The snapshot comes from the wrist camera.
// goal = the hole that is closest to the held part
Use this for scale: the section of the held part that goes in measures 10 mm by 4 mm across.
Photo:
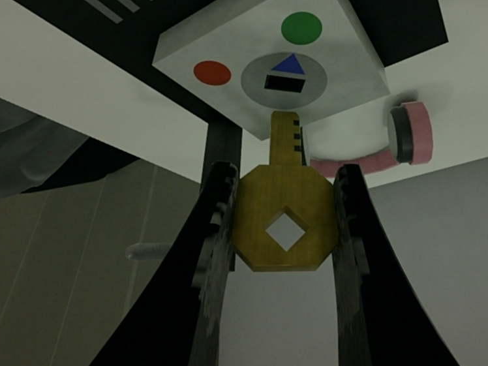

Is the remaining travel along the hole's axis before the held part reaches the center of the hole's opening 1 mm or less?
No
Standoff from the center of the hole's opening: 6.5 mm
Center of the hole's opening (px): (284, 84)
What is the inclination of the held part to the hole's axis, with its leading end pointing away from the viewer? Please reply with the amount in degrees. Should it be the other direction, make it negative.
+7.3
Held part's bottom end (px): (284, 112)
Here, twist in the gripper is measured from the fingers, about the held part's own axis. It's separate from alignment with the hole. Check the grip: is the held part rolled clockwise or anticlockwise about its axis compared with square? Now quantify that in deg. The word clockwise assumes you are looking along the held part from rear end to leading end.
2.6 degrees clockwise
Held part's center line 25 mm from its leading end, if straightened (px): (286, 176)
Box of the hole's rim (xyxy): [266, 76, 303, 91]
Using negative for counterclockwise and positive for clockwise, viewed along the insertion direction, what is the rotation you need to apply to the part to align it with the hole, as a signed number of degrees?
+5.9°
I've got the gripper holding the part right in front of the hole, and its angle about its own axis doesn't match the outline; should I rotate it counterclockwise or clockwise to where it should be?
Rotate it 5.9° clockwise.
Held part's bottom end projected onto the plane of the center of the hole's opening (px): (284, 98)
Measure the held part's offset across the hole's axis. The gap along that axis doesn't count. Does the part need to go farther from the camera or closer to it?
Closer to the camera, by 7.9 mm.
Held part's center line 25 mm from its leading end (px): (285, 171)
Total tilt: 7.3 degrees
